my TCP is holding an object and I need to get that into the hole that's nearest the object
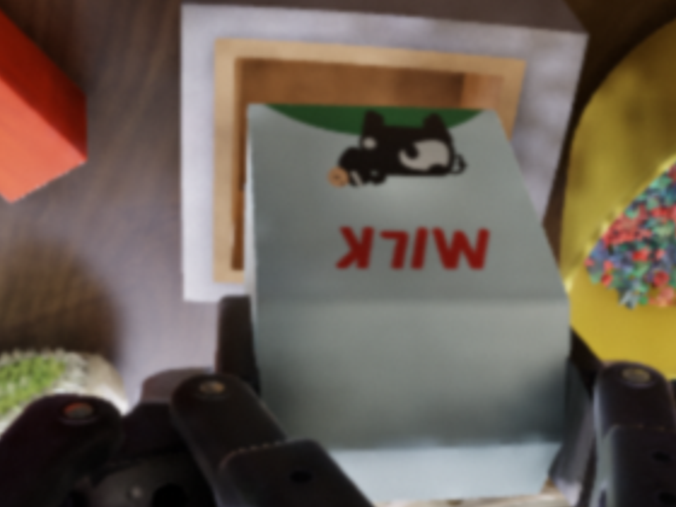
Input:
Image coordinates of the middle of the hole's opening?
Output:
x=359, y=178
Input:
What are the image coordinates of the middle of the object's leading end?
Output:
x=362, y=198
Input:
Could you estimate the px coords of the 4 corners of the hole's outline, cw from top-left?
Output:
x=235, y=56, x=506, y=75, x=461, y=281, x=228, y=269
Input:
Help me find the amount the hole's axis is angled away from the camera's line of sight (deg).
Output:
33°
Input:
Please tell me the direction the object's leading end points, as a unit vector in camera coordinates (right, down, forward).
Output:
[-0.02, -0.69, 0.72]
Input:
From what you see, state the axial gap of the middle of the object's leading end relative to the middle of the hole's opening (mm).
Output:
7 mm
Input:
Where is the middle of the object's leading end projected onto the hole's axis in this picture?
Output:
x=361, y=194
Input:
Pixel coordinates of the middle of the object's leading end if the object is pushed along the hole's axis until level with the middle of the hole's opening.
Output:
x=360, y=182
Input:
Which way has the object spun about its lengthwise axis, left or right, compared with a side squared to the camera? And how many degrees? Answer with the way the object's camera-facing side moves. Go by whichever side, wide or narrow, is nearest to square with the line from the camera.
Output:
Right, 14°
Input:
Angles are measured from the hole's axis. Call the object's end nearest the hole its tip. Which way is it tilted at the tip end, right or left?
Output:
left
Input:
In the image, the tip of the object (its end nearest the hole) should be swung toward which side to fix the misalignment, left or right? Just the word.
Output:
right
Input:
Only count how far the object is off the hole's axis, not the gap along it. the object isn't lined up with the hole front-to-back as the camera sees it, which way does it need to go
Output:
forward, toward the camera
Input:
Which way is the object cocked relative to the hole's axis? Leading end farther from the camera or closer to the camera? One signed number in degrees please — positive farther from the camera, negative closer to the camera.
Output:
-8
